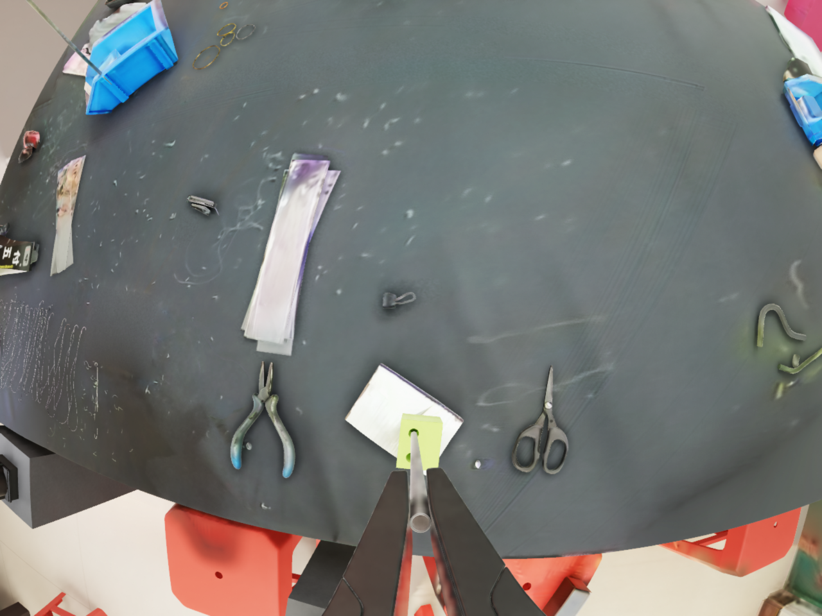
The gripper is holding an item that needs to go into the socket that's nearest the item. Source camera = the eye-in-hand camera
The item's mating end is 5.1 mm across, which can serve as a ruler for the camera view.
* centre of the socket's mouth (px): (413, 433)
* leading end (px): (413, 434)
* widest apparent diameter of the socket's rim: 10 px
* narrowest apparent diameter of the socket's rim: 10 px
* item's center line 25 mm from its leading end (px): (414, 437)
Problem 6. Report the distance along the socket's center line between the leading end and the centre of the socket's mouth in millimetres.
Can't tell exactly from nearly end-on: about 14 to 50 mm. A look from the side would settle it.
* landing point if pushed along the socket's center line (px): (413, 429)
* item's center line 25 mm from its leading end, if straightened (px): (413, 440)
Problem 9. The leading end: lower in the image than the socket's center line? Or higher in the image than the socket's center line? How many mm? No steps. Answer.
3.9 mm higher
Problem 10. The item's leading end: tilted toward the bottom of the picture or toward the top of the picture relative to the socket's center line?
down
